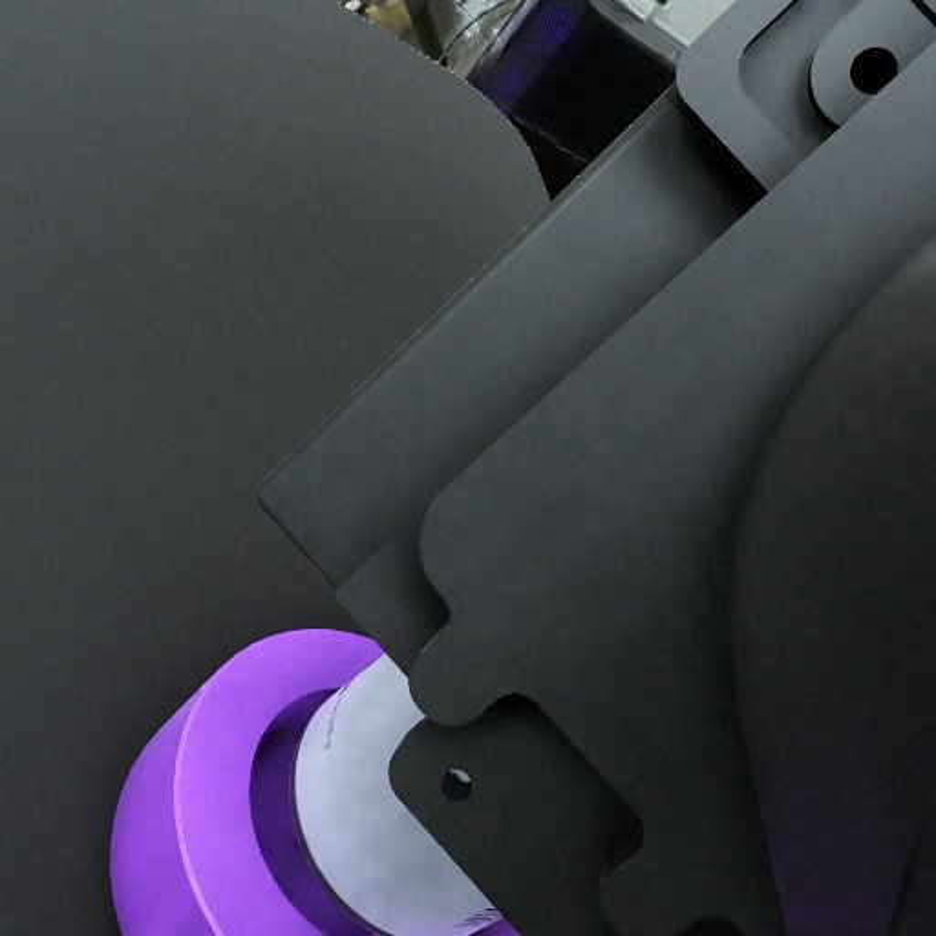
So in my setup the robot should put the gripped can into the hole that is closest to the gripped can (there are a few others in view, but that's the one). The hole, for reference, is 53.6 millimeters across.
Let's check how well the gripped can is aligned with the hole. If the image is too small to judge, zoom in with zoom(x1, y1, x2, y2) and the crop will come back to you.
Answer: zoom(210, 446, 700, 936)
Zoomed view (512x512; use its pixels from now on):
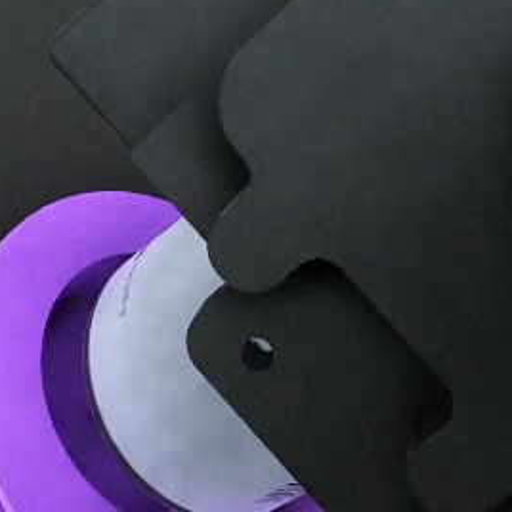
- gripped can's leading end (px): (198, 381)
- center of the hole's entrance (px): (168, 381)
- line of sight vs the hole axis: 41°
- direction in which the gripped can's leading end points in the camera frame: [-0.61, 0.57, 0.55]
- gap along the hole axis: 0.0030 m
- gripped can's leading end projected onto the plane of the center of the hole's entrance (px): (189, 387)

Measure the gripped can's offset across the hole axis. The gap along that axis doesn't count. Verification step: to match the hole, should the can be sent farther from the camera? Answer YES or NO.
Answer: NO

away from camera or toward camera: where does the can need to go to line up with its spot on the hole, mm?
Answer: toward camera, 3.6 mm

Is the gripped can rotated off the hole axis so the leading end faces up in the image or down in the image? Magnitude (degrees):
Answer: up, 1°

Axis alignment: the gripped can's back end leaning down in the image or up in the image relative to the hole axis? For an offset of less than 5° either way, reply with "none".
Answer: none
